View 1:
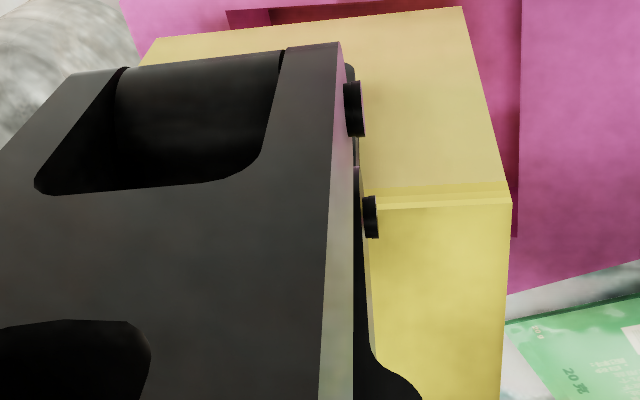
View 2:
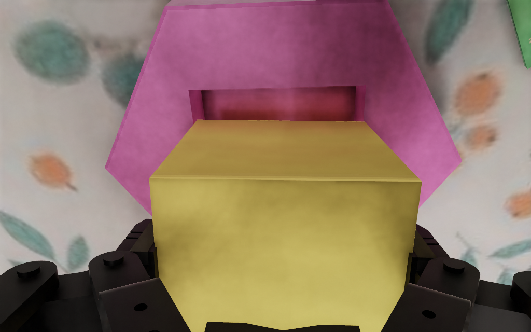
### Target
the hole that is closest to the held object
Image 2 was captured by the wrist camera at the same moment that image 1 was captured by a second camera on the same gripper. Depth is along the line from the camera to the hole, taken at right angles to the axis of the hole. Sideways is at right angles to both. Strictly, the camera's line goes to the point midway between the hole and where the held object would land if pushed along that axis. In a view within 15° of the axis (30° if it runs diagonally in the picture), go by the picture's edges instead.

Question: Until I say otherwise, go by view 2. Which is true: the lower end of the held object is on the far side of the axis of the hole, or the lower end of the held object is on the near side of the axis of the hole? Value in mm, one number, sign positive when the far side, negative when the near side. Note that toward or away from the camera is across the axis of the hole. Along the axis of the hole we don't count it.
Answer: 12.7
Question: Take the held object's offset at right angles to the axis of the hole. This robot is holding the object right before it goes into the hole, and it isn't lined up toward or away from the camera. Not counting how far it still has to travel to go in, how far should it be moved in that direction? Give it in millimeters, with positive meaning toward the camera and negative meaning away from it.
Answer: +12.7 mm
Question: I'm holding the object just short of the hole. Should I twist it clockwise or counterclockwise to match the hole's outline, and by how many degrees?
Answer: Counterclockwise, 2.4 degrees.
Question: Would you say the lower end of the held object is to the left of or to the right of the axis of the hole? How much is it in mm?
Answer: Right, 0.6 mm
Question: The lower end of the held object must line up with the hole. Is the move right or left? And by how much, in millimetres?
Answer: Left, 0.6 mm
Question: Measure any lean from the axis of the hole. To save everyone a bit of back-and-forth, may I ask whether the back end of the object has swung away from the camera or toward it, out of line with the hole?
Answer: Toward
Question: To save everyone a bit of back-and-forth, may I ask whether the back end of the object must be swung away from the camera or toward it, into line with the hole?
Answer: Away
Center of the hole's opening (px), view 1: (378, 130)
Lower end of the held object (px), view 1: (324, 148)
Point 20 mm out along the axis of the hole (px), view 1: (358, 174)
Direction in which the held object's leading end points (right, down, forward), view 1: [0.08, -0.63, 0.78]
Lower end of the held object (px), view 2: (280, 200)
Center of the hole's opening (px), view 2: (279, 165)
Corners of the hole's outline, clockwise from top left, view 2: (188, 90), (367, 85), (355, 227), (209, 228)
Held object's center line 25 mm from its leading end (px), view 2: (280, 226)
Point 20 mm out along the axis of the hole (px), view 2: (278, 191)
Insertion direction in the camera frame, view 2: [0.04, -0.53, 0.84]
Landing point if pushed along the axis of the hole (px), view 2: (280, 188)
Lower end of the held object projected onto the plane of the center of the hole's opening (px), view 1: (334, 130)
